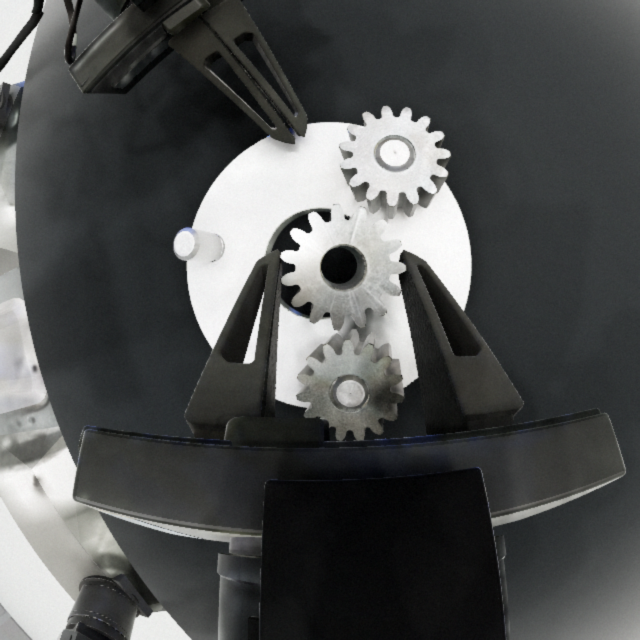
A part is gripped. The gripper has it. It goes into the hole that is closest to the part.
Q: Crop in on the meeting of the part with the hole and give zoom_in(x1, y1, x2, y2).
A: zoom_in(210, 120, 490, 400)
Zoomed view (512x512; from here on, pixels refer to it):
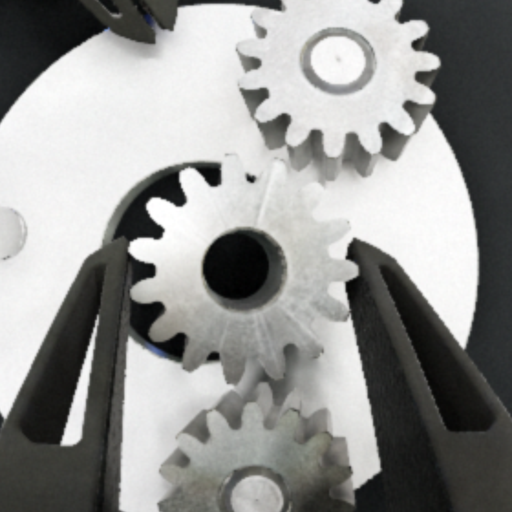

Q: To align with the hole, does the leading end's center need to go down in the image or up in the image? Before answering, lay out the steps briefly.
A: Leading end at (235, 266), hole at (195, 262)
Gap along the axis ≈ 11.0 mm
Pushed straight in, it lands at (241, 268)
Its miss has a component of 6.3 px down in the image
Scale that way ≈ 4.13 px/mm
Offset = 6.3 / 4.13 = 1.5 mm
=> Up

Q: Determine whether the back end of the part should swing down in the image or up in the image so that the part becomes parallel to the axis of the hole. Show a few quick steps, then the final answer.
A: Leading end at (235, 266)
20 mm back along its center line: (241, 268)
If it were straight, that would be at (220, 262)
The difference has a component of 6.6 px down in the image
At about 5.27 px/mm, that's 6.6 / 5.27 = 1.3 mm
Its back end leans asin(1.3 / 20) = 4° that way, so its leading end points up in the image
=> Up

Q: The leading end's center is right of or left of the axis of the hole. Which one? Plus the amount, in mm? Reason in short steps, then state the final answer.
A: Leading end at (235, 266), hole at (195, 262)
Gap along the axis ≈ 11.0 mm
Pushed straight in, it lands at (241, 268)
Its miss has a component of 46.2 px right
Scale that way ≈ 4.1 px/mm
Offset = 46.2 / 4.1 = 11.3 mm
=> 11.3 mm right

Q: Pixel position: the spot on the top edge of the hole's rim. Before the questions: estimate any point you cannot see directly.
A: (195, 160)

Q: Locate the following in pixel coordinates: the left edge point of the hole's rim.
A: (98, 263)

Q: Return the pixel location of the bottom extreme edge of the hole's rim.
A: (195, 365)

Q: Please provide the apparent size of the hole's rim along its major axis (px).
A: 204

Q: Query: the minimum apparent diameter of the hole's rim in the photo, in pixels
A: 199

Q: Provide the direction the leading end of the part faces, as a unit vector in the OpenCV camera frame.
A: [0.00, -0.19, 0.98]

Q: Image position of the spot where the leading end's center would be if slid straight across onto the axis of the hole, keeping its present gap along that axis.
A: (185, 259)
